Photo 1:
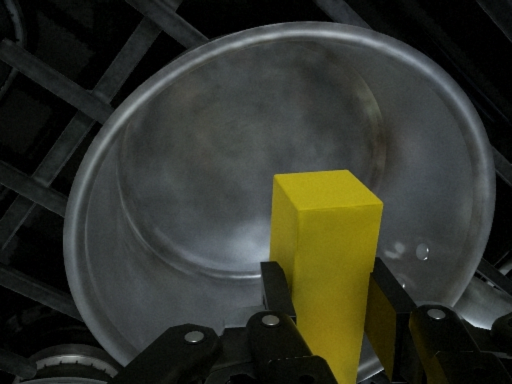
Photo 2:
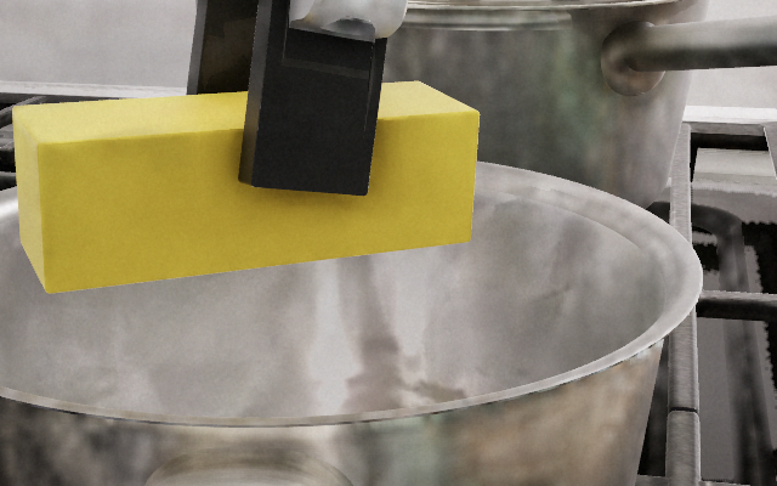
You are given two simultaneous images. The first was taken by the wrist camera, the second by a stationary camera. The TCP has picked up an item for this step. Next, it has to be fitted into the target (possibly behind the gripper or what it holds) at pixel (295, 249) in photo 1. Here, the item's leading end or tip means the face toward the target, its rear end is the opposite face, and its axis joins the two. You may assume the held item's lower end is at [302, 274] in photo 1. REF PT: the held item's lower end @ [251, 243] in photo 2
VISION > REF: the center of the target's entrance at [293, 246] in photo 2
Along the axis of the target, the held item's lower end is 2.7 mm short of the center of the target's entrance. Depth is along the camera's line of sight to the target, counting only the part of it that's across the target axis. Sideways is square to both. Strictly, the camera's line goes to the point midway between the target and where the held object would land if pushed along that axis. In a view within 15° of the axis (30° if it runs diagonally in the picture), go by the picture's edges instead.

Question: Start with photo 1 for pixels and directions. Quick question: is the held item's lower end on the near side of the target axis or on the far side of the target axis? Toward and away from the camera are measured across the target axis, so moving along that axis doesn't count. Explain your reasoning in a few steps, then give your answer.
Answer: Photo 1: leading end at [302, 274], target at [295, 249]
Photo 2: leading end at [251, 243], target at [293, 246]
Let g be the gap along the axis, d the offset away from photo 1's camera, and s the offset to the right in photo 1
s ≈ -1.6 mm
In photo 1 it looks 9.3 mm out along the axis: 0.59 g + 0.81 d + 0.01 s = 9.3
In photo 2 it looks 0.9 mm out along the axis: 0.95 g - 0.22 d - 0.22 s = 0.9
Solving: g = 2.8 mm, d = 9.5 mm
Answer: Far side
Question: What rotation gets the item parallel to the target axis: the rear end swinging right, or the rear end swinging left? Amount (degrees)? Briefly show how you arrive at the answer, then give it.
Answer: Leading end at [302, 274]
20 mm back along its center line: [322, 308]
If it were straight, that would be at [318, 310]
The difference has a component of 3.8 px right
At about 3.07 px/mm, that's 3.8 / 3.07 = 1.2 mm
Its rear end leans asin(1.2 / 20) = 3° that way, so its leading end points left
Answer: 3° left
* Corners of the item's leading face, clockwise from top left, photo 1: [273, 173], [348, 168], [326, 355], [263, 365]
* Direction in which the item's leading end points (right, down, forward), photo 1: [-0.24, -0.41, 0.88]
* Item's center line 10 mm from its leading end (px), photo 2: [251, 192]
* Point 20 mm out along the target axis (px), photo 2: [290, 146]
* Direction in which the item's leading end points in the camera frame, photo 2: [-0.04, 0.94, 0.35]
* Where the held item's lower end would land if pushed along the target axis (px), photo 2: [251, 257]
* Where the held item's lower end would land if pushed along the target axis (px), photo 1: [300, 270]
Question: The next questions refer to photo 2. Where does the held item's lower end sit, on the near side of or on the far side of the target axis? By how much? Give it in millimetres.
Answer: 5.5 mm to the near side
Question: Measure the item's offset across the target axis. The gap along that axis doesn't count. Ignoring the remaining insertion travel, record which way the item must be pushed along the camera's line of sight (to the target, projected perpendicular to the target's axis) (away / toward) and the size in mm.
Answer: Away, 5.5 mm
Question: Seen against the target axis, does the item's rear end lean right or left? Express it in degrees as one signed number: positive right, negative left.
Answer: 2
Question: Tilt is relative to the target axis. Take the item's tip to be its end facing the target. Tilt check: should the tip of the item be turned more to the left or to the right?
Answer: right
